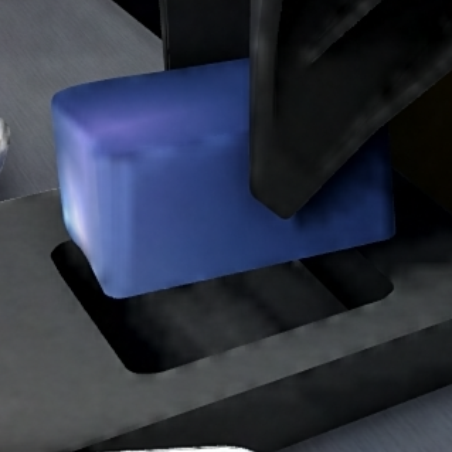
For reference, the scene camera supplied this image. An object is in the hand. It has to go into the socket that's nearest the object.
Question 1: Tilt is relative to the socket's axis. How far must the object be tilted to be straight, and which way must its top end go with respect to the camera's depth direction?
10 degrees, top end toward the camera
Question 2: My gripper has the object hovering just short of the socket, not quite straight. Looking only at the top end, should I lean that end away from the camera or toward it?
Toward the camera.
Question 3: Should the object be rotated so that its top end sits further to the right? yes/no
yes
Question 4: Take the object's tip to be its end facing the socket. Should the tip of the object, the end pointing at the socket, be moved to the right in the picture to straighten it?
No
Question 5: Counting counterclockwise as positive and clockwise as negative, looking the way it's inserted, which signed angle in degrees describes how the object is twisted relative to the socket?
-9°
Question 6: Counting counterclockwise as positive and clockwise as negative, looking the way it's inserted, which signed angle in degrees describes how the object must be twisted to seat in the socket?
9°
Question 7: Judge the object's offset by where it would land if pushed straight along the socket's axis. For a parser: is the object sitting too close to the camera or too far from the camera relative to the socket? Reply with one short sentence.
It is too far from the camera.
